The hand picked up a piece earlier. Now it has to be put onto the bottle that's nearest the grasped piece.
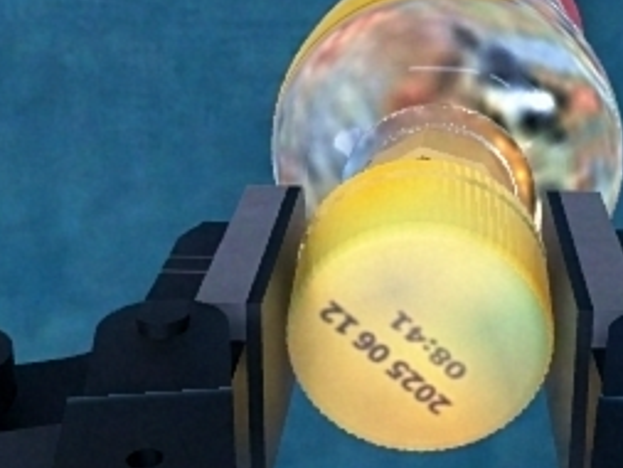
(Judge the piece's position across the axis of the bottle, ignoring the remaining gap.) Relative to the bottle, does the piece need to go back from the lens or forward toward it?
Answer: Back from the lens, 5.0 mm.
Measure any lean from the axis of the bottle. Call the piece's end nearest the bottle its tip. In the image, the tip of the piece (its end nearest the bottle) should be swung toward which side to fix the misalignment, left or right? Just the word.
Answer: right
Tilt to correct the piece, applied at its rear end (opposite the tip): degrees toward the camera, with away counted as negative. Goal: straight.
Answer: 11°
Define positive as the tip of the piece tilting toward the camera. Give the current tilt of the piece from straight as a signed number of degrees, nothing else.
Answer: 11
